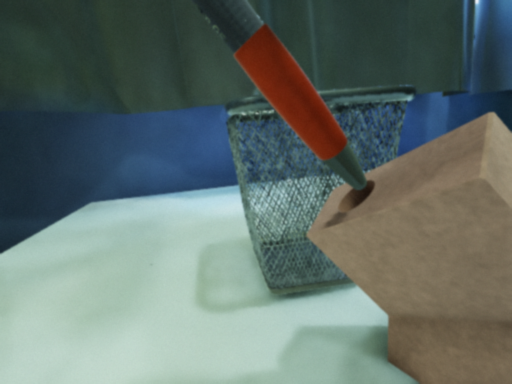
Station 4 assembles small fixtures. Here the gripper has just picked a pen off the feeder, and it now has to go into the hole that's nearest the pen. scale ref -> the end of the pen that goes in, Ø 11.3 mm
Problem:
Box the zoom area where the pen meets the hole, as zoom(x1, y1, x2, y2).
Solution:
zoom(260, 70, 430, 240)
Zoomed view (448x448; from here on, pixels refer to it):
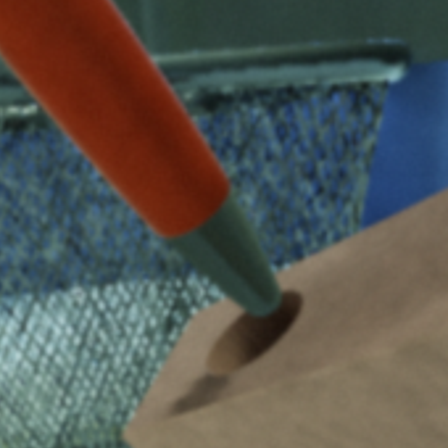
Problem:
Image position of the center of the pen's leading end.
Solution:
(267, 305)
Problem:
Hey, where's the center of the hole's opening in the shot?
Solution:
(251, 332)
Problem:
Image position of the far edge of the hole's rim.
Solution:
(238, 317)
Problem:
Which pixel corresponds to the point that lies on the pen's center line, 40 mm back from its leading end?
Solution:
(69, 48)
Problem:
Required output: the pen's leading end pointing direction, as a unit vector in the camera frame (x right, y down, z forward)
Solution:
[0.65, 0.65, 0.38]
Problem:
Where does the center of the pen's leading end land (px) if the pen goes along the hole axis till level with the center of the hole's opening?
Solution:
(277, 316)
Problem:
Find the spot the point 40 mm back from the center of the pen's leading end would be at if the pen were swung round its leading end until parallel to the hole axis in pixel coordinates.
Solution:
(39, 69)
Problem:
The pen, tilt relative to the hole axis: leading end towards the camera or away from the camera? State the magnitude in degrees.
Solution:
Away, 15°
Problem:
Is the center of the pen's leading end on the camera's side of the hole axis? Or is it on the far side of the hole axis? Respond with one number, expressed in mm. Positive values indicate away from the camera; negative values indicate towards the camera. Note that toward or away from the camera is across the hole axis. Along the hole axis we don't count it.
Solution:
-1.3
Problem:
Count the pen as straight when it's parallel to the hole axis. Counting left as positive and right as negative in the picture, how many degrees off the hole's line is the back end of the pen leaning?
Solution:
-5°
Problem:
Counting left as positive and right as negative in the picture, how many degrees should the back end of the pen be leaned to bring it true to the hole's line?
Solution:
5°
